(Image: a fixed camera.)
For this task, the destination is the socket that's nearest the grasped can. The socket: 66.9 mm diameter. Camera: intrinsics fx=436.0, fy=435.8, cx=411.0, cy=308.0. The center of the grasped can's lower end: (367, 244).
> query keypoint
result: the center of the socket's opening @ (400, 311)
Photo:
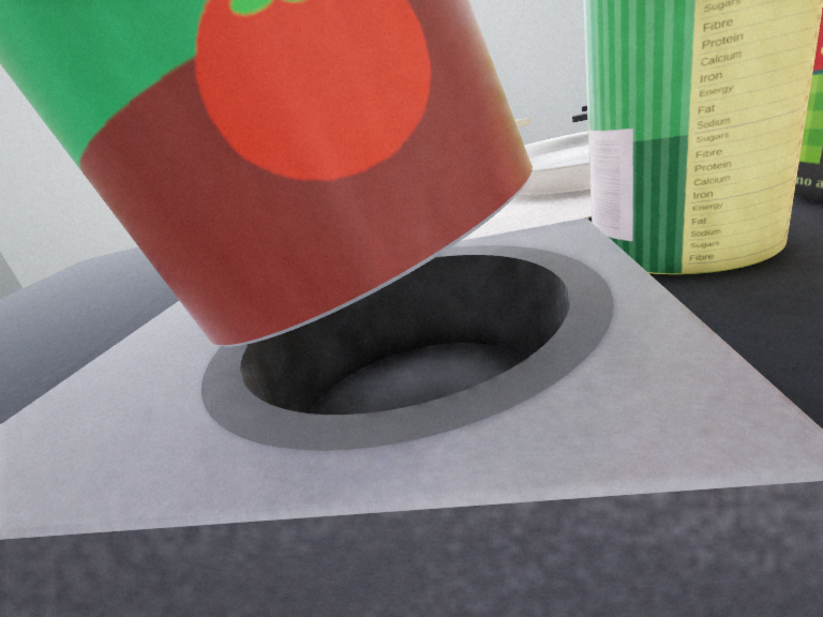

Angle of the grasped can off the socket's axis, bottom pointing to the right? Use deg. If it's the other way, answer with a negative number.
14

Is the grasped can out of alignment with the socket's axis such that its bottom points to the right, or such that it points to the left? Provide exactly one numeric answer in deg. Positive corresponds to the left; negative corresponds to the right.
-14

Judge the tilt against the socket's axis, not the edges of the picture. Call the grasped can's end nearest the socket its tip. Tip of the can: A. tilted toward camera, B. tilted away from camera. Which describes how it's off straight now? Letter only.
A

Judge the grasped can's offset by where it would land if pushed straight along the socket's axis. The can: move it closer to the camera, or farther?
Farther

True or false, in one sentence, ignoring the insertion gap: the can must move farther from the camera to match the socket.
True, it must move farther from the camera.

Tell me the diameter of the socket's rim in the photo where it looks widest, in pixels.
337

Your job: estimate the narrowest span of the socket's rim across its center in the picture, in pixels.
140

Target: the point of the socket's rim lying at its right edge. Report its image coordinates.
(552, 272)

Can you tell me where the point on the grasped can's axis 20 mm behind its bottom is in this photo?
(310, 141)

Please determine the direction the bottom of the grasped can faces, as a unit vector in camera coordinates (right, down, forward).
[0.45, 0.83, 0.34]
